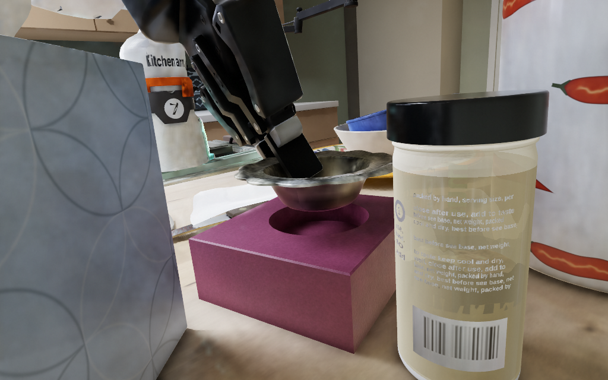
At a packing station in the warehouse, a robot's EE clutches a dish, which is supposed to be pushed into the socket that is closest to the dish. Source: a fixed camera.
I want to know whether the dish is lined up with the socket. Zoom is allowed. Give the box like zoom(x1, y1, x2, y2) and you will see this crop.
zoom(280, 120, 490, 330)
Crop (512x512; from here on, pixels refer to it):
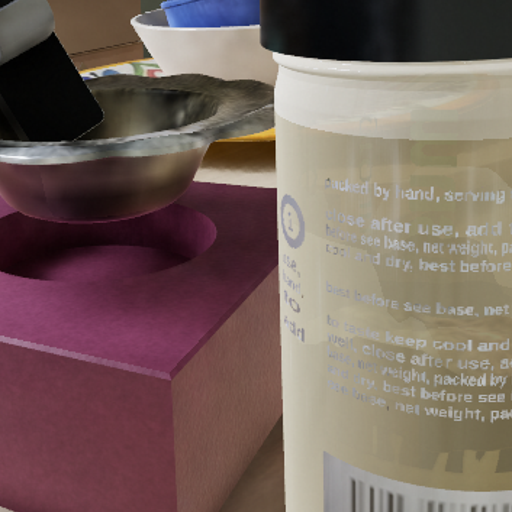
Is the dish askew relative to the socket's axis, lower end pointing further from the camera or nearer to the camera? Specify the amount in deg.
0.8° nearer
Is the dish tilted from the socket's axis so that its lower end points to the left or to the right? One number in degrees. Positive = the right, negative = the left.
0.5
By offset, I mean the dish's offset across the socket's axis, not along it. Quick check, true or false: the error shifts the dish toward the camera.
True
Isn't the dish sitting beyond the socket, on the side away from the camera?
No
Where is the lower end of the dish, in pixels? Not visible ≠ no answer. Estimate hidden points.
(96, 201)
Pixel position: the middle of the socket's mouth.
(93, 233)
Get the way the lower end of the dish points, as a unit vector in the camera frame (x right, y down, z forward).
[0.08, 0.96, 0.25]
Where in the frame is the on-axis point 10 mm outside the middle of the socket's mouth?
(90, 196)
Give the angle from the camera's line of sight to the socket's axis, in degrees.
70.2
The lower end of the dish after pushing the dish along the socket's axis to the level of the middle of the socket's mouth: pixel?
(99, 240)
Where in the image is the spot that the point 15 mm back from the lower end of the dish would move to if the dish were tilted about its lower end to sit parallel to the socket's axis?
(92, 141)
